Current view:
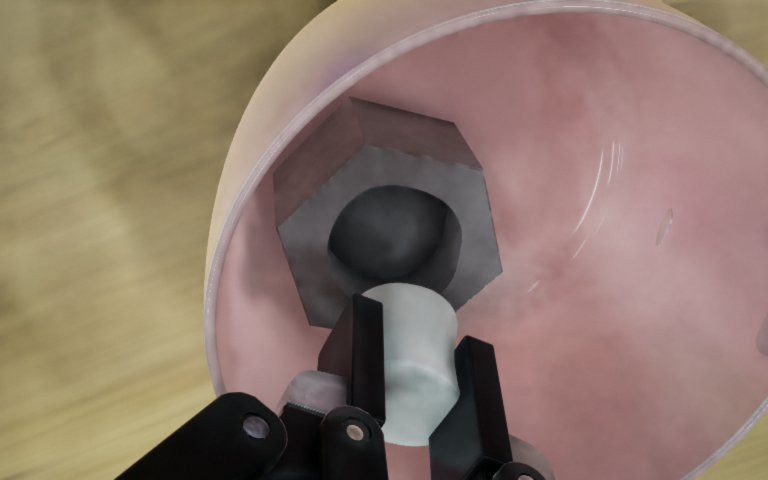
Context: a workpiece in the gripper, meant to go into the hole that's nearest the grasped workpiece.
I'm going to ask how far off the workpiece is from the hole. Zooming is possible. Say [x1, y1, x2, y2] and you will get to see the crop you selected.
[150, 30, 560, 440]
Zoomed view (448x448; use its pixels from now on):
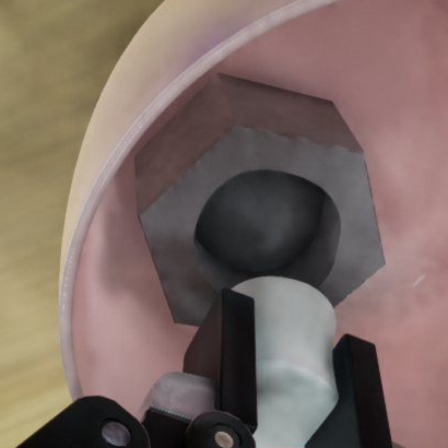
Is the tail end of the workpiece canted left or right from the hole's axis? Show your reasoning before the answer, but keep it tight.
Leading end at [272, 318]
20 mm back along its center line: [271, 384]
If it were straight, that would be at [287, 371]
The difference has a component of 19.5 px left
At about 4.75 px/mm, that's 19.5 / 4.75 = 4.1 mm
Its tail end leans asin(4.1 / 20) = 12° that way, so its leading end points right
=> left
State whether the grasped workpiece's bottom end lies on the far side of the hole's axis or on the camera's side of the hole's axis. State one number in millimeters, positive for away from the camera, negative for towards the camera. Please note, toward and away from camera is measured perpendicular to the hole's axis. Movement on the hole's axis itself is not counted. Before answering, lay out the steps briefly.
Leading end at [272, 318], hole at [266, 241]
Gap along the axis ≈ 6.4 mm
Pushed straight in, it lands at [268, 303]
Its miss has a component of 60.0 px away from the camera
Scale that way ≈ 3.68 px/mm
Offset = 60.0 / 3.68 = 16.3 mm
=> 16.3
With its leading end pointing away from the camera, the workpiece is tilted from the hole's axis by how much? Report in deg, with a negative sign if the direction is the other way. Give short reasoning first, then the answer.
Leading end at [272, 318]
20 mm back along its center line: [271, 384]
If it were straight, that would be at [287, 371]
The difference has a component of 9.9 px away from the camera
At about 3.77 px/mm, that's 9.9 / 3.77 = 2.6 mm
Its tail end leans asin(2.6 / 20) = 7° that way, so its leading end points towards the camera
=> -7
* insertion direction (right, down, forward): [-0.14, -0.46, 0.87]
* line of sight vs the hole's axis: 30°
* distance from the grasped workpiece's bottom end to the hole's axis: 16.7 mm
